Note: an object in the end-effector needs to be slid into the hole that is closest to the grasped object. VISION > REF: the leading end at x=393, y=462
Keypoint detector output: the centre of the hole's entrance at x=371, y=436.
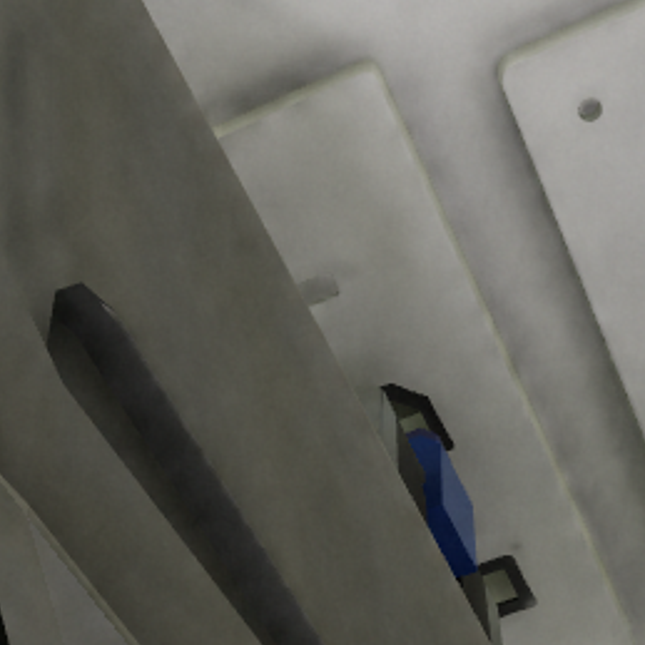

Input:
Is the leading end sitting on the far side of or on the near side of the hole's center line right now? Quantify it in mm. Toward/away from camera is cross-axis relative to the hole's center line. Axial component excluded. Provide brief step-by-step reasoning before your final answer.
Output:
Leading end at x=393, y=462, hole at x=371, y=436
Gap along the axis ≈ 10.6 mm
Pushed straight in, it lands at x=394, y=427
Its miss has a component of 10.2 px to the near side
Scale that way ≈ 5.3 px/mm
Offset = 10.2 / 5.3 = 1.9 mm
Answer: 1.9 mm to the near side
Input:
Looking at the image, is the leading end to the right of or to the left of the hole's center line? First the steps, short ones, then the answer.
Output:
Leading end at x=393, y=462, hole at x=371, y=436
Gap along the axis ≈ 10.6 mm
Pushed straight in, it lands at x=394, y=427
Its miss has a component of 22.3 px right
Scale that way ≈ 6.12 px/mm
Offset = 22.3 / 6.12 = 3.6 mm
Answer: Right
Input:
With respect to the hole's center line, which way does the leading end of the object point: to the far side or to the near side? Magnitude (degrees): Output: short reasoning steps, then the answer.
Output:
If it were straight, the object would be seen about 32° from end-on
It's seen about 32° from end-on
Its tail end leans 32 - 32 = 0°
Answer: 0°
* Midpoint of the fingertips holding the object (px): x=386, y=506
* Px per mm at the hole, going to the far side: 5.3
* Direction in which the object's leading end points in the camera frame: [0.01, -0.46, 0.89]
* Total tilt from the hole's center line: 1°
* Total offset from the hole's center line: 4.1 mm
